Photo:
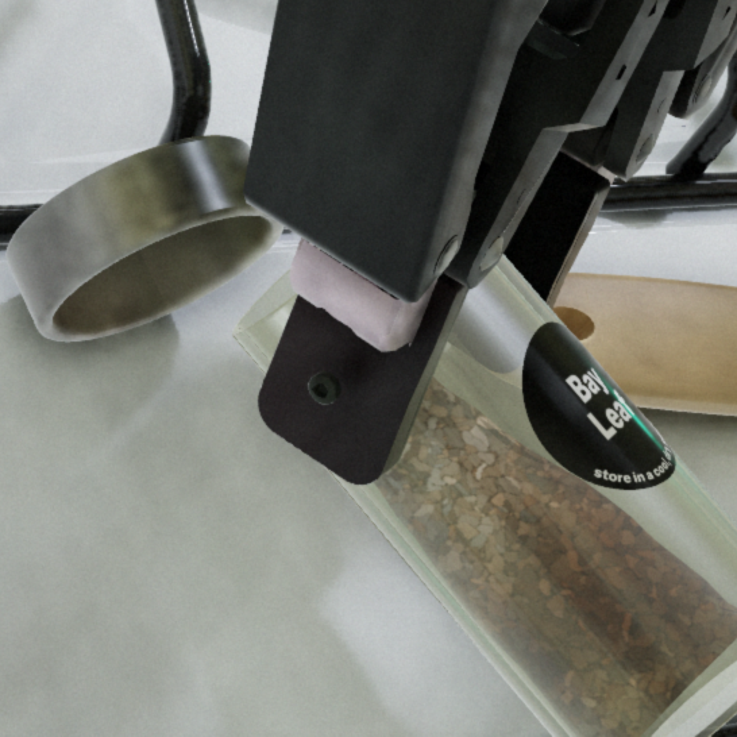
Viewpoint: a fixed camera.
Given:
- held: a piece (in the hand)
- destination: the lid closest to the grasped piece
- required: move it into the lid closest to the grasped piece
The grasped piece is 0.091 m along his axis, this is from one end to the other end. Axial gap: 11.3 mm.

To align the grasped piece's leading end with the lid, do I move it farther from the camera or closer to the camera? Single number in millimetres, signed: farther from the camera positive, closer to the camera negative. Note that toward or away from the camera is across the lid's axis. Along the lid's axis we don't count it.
11.1
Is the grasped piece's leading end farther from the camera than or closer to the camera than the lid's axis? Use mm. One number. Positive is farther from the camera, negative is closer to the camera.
-11.1
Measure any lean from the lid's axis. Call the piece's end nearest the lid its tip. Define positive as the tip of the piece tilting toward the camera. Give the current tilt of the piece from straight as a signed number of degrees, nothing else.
8
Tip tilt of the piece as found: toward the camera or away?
As found, the tip is tilted 8° toward the camera.
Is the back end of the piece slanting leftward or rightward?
It slants rightward.
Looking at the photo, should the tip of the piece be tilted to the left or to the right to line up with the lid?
To the right.
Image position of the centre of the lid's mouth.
(164, 277)
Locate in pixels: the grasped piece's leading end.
(324, 255)
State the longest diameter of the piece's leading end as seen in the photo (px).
244
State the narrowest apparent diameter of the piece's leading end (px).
26
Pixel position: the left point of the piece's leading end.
(230, 335)
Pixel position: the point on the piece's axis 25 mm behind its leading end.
(429, 377)
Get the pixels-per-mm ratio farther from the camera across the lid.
1.7
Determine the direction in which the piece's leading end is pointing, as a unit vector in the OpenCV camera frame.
[-0.65, -0.76, 0.07]
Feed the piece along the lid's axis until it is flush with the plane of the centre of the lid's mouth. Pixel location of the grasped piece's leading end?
(292, 193)
